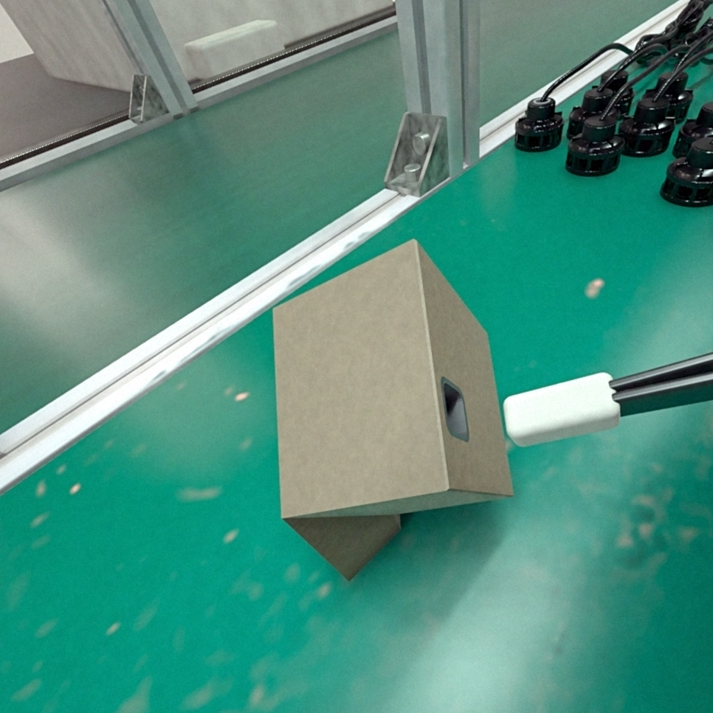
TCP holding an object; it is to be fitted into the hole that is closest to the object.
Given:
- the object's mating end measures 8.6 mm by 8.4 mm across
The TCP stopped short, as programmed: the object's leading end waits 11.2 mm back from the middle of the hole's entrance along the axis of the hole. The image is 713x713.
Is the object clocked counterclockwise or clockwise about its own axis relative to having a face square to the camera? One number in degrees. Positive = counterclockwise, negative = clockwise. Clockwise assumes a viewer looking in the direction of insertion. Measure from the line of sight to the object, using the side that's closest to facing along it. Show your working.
Across its leading end, its midline runs from (506, 404) to (511, 444)
Square to the camera, that would run from (504, 402) to (513, 445)
So it's rolled about 22° clockwise
Answer: -22
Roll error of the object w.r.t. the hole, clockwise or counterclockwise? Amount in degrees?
Clockwise, 8°
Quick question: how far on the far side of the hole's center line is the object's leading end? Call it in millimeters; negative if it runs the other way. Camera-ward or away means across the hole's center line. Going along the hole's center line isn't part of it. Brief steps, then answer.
Leading end at (508, 424), hole at (455, 410)
Gap along the axis ≈ 11.2 mm
Pushed straight in, it lands at (455, 436)
Its miss has a component of 6.3 px towards the camera
Scale that way ≈ 1.62 px/mm
Offset = 6.3 / 1.62 = 3.9 mm
Answer: -3.9
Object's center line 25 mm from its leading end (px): (656, 390)
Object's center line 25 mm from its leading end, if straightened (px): (656, 389)
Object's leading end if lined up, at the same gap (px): (506, 397)
